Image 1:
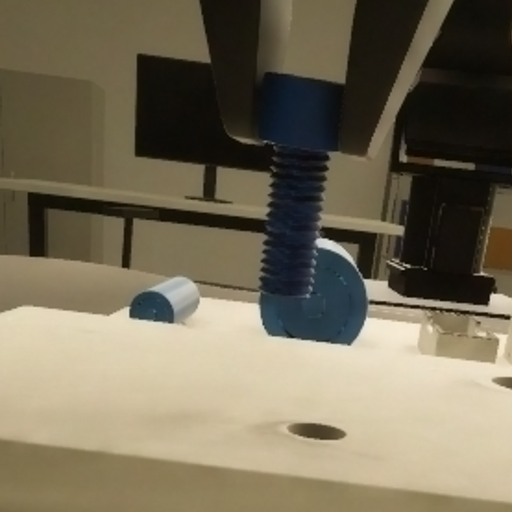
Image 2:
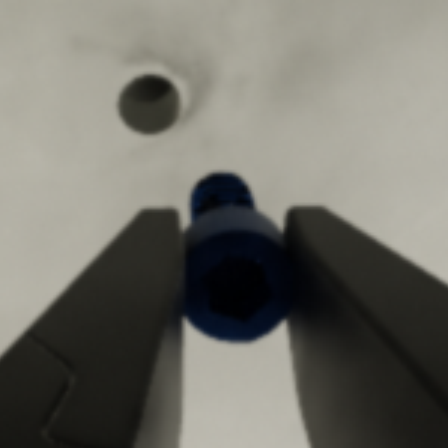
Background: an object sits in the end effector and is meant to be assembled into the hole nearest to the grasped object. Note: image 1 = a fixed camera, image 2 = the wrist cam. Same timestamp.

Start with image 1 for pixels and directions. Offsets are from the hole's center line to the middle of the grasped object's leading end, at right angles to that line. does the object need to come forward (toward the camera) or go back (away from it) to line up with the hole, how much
forward, 8.1 mm
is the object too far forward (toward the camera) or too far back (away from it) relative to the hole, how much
too far back, 8.1 mm
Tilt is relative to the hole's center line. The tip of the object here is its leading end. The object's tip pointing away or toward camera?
away
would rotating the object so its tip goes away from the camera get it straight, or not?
no
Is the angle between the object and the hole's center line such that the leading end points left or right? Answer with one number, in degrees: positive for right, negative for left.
-1.4
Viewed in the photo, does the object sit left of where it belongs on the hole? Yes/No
Yes
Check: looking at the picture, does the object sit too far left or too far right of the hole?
Too far left
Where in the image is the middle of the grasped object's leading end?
(284,292)
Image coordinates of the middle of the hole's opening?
(316,430)
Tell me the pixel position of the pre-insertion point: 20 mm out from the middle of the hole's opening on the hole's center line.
(333,292)
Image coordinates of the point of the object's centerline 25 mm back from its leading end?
(307,104)
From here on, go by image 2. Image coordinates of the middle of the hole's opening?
(149,104)
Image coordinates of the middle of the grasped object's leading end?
(220,200)
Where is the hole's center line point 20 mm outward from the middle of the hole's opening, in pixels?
(156,159)
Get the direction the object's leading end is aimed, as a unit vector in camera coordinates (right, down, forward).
[-0.02, -0.24, 0.97]
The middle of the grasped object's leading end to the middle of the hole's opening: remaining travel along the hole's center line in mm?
18.3 mm
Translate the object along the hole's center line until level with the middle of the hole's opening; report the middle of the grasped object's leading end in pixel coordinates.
(207,147)
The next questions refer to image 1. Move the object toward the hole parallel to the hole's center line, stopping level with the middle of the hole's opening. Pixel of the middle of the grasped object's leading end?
(272,412)
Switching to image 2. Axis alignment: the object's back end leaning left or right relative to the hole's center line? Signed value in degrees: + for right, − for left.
-1.4
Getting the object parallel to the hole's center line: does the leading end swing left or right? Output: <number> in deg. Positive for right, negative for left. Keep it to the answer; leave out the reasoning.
-1.4
